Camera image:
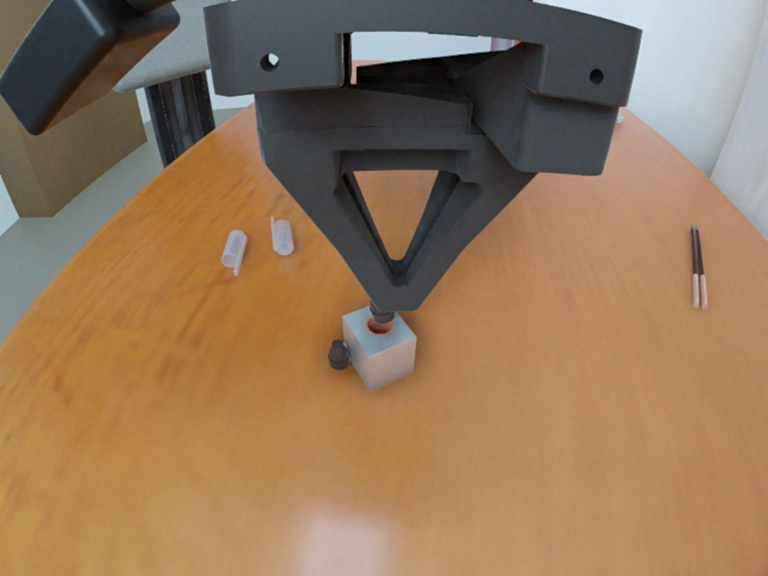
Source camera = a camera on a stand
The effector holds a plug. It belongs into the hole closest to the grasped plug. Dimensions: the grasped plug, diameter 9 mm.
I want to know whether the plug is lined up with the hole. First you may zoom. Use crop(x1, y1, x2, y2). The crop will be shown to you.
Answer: crop(330, 280, 430, 380)
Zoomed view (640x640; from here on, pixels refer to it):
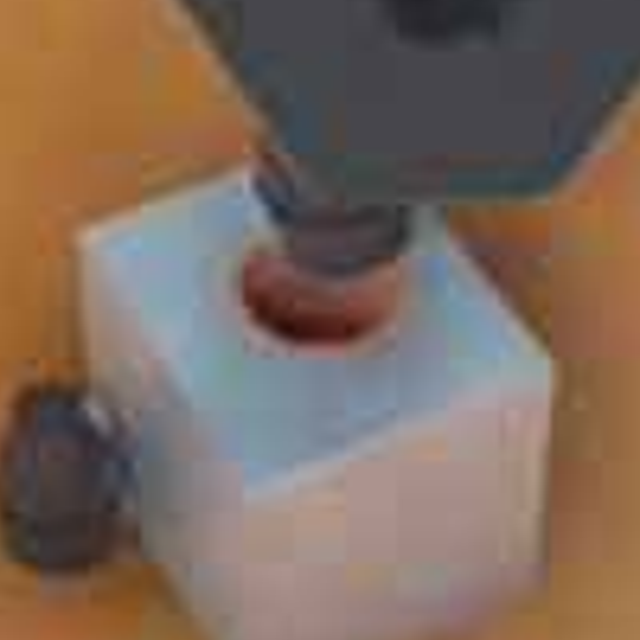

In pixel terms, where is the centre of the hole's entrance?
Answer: [319, 285]

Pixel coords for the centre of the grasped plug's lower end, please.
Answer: [346, 237]

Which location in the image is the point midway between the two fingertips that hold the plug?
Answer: [430, 155]

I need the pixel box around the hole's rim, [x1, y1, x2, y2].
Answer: [238, 227, 400, 347]

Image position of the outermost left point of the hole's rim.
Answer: [238, 285]

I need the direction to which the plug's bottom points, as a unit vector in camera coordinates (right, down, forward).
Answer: [0.16, 0.73, 0.67]

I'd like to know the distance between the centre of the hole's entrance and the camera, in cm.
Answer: 15.1 cm

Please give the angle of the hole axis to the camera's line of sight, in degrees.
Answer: 42°

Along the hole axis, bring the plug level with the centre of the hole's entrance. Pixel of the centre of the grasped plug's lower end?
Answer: [346, 284]

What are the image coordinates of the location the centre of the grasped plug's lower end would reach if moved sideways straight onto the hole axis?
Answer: [319, 238]

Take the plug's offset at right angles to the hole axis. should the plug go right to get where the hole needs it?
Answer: no

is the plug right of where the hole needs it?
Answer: yes

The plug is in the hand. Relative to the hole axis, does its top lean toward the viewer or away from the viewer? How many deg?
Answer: 0°
